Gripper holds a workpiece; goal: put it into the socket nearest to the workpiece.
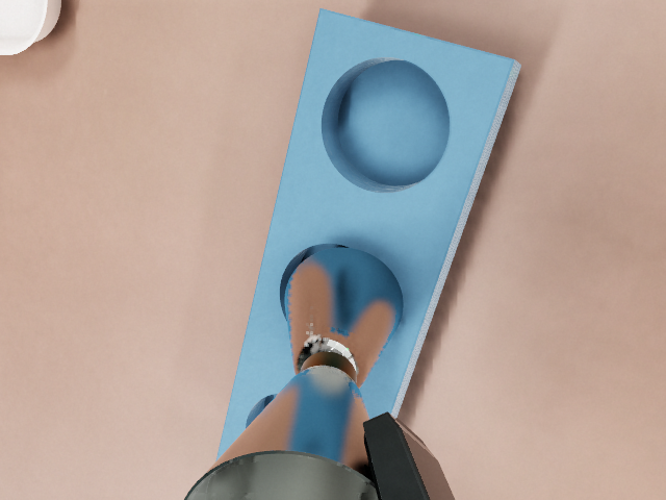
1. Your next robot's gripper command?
Tilt the workpiece's back end 15 degrees to the left and 4 degrees toward the top of the picture, pivoting on its leading end. Move the workpiece 7.0 mm to the left and 2.7 mm toward the bottom of the picture. Then guide it straight in.
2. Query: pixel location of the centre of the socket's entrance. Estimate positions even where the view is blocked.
(333, 301)
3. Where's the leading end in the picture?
(343, 303)
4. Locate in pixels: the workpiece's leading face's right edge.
(403, 304)
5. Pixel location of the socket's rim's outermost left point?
(279, 294)
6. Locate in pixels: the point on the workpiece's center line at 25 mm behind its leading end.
(337, 333)
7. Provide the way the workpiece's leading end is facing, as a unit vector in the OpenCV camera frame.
[0.10, -0.32, 0.94]
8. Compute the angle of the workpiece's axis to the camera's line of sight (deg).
25
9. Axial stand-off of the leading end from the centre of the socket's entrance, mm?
7.8 mm
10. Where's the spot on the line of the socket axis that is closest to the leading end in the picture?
(326, 307)
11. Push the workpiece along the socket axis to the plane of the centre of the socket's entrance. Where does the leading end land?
(350, 297)
